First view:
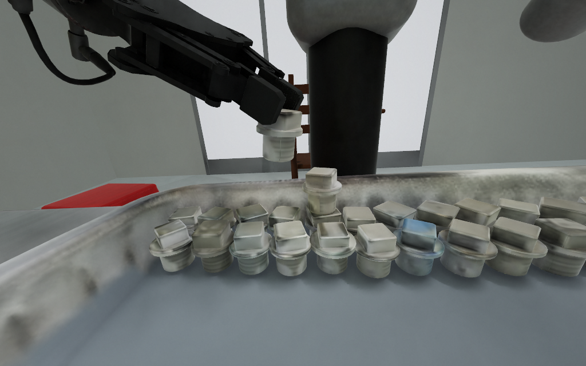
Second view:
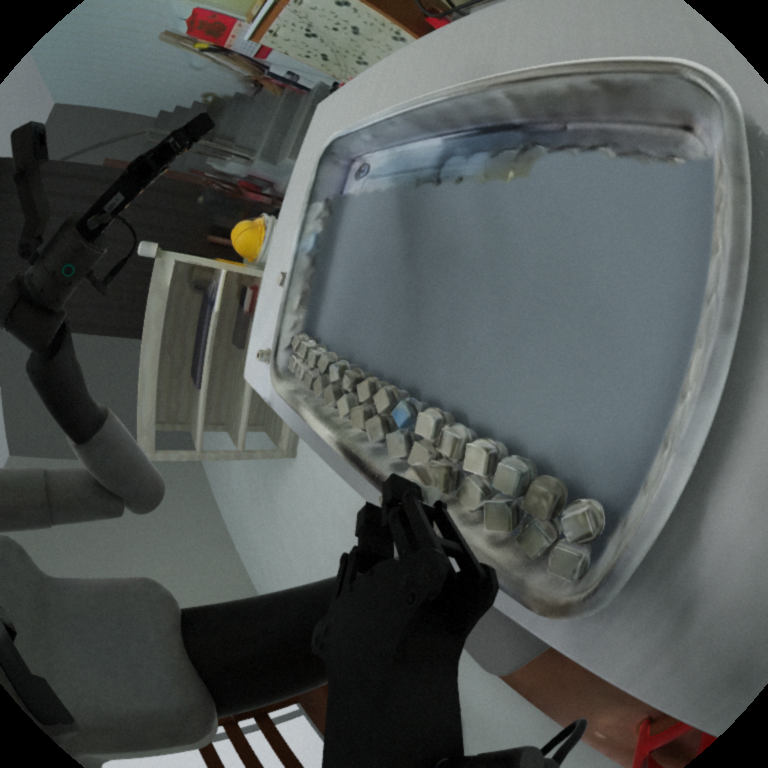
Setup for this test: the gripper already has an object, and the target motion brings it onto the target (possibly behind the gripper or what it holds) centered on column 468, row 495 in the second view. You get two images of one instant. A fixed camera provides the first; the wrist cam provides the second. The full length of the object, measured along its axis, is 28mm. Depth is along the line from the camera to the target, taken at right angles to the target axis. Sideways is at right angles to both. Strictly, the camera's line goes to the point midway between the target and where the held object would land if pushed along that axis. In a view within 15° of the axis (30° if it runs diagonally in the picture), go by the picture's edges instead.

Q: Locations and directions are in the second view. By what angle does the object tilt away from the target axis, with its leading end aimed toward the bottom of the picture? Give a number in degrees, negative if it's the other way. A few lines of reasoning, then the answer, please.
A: Leading end at [432, 502]
10 mm back along its center line: [419, 503]
If it were straight, that would be at [420, 506]
The difference has a component of 2.9 px toward the top of the picture
At about 1.81 px/mm, that's 2.9 / 1.81 = 1.6 mm
Its rear end leans asin(1.6 / 10) = 9° that way, so its leading end points toward the bottom of the picture
Answer: +9

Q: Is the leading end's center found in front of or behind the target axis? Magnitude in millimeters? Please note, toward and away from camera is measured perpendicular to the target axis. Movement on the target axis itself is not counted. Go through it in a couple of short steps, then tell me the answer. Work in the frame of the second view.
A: The second view: leading end at [432, 502], target at [468, 495]
The first view: leading end at [278, 157], target at [284, 210]
Let g be the gap along the axis, d the offset away from the second view's camera, and s the offset downward in the second view
s ≈ -2.3 mm
In the second view it looks 20.7 mm out along the axis: 0.59 g + 0.8 d + 0.01 s = 20.7
In the first view it looks 33.8 mm out along the axis: 0.89 g + 0.29 d + 0.36 s = 33.8
Solving: g = 40.1 mm, d = -3.7 mm
Answer: 3.7 mm in front
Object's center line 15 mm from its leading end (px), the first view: [279, 133]
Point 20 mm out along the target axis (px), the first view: [282, 185]
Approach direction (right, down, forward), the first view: [0.05, 0.94, 0.34]
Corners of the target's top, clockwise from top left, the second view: [467, 476], [485, 495], [470, 514], [453, 495]
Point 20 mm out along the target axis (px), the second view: [450, 501]
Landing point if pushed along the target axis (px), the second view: [472, 490]
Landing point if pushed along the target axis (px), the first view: [282, 214]

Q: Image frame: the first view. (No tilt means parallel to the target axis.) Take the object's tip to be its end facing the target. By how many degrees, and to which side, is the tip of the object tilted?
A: 7° to the left

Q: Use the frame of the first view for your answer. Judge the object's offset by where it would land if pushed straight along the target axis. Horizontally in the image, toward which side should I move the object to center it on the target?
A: The right.
